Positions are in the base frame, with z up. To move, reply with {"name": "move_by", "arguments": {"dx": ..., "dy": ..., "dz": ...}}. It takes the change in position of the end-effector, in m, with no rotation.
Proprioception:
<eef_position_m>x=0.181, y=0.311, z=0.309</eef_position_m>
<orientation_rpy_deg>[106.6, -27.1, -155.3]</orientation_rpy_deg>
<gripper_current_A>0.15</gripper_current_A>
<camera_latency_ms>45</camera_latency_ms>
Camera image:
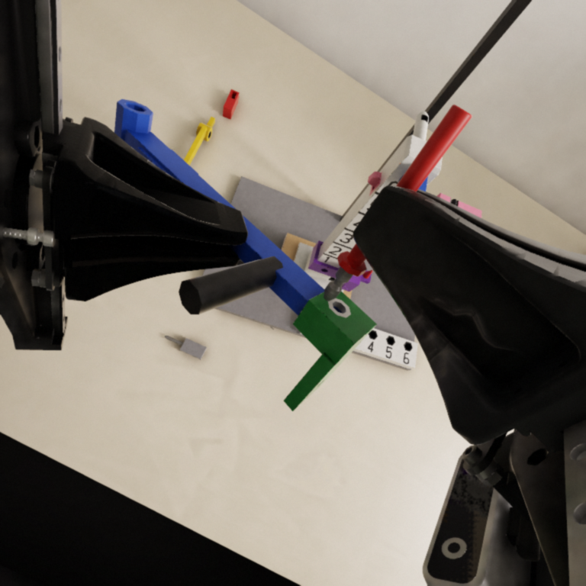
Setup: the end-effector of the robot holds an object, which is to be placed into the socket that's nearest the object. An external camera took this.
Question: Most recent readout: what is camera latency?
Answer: 45 ms
